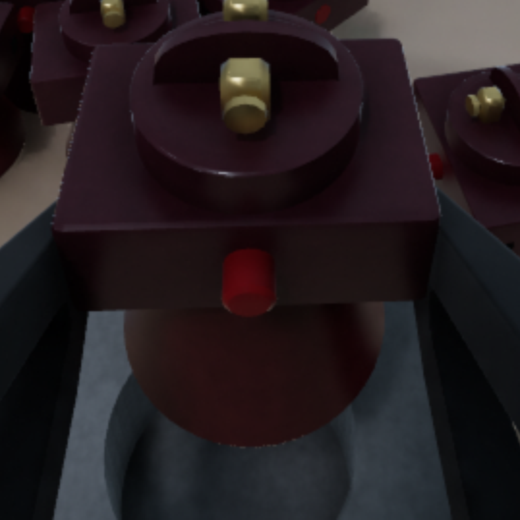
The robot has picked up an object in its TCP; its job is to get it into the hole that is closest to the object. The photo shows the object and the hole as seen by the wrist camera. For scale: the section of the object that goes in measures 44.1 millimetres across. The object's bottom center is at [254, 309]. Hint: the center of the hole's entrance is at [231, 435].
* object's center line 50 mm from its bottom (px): [247, 104]
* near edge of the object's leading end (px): [267, 448]
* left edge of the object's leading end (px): [124, 323]
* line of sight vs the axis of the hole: 22 degrees
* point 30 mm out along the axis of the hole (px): [223, 352]
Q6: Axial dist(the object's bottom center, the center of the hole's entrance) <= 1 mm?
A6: no
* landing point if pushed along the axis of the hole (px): [258, 381]
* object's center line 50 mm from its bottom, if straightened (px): [245, 109]
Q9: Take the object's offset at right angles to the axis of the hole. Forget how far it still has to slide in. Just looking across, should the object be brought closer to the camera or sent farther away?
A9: closer
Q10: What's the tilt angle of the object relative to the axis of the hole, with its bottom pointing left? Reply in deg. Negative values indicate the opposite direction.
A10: 0
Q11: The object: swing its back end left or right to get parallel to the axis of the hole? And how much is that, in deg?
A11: 0 degrees
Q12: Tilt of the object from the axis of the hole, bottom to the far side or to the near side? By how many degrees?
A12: near side, 1 degree
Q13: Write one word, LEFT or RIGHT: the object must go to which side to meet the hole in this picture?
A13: LEFT
